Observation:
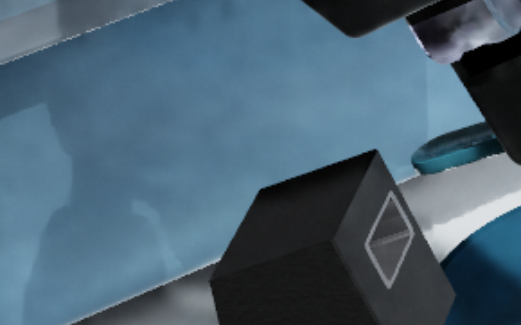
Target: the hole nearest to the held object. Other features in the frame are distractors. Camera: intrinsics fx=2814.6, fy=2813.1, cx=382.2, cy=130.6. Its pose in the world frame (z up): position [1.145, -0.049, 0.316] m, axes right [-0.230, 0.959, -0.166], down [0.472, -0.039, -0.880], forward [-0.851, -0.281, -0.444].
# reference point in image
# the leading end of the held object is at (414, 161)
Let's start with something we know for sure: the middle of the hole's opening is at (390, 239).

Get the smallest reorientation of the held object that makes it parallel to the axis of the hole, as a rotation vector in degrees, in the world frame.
[2, 0, 1]
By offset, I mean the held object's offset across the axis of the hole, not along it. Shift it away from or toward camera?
Toward
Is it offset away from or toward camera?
Away
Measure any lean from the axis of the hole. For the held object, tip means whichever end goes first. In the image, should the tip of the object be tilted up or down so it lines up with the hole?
down
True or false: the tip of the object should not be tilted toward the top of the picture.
True
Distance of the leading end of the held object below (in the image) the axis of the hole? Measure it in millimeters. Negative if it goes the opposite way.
-12.6
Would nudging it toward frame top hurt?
Yes
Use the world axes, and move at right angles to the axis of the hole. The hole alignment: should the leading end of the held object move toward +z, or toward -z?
-z
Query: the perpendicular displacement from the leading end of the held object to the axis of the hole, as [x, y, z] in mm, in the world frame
[10.2, 2.8, -8.9]
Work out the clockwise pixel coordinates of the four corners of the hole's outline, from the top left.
(391, 195), (411, 234), (389, 283), (367, 244)
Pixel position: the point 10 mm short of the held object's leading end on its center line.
(460, 147)
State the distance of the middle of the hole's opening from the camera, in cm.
53.6 cm
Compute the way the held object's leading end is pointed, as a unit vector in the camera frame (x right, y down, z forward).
[-0.87, 0.27, 0.40]
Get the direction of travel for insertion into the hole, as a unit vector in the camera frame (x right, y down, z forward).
[-0.86, 0.30, 0.40]
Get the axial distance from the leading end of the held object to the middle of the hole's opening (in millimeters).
7.5 mm
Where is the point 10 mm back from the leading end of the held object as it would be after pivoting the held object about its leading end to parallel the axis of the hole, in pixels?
(460, 145)
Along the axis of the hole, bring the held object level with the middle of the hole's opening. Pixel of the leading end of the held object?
(380, 173)
